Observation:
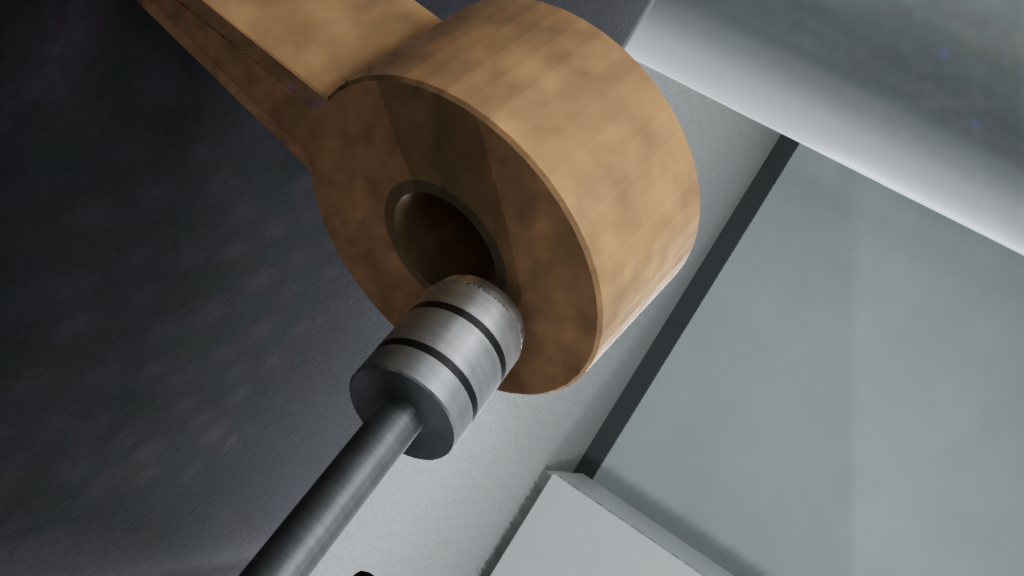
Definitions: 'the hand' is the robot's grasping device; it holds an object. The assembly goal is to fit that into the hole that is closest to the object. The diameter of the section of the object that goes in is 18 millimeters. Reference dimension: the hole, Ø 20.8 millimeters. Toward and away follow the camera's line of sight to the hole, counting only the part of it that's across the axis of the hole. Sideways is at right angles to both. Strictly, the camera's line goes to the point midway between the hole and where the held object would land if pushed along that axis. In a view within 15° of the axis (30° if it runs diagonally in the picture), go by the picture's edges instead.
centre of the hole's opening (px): (443, 248)
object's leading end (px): (480, 314)
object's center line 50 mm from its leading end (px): (293, 552)
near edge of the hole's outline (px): (471, 221)
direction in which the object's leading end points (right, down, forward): [0.45, -0.58, 0.68]
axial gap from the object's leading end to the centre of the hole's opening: 2.6 mm
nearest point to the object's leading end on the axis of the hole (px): (433, 257)
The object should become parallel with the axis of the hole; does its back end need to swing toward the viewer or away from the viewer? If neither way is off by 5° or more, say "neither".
away
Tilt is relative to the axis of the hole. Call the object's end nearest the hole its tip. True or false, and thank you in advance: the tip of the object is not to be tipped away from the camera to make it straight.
True
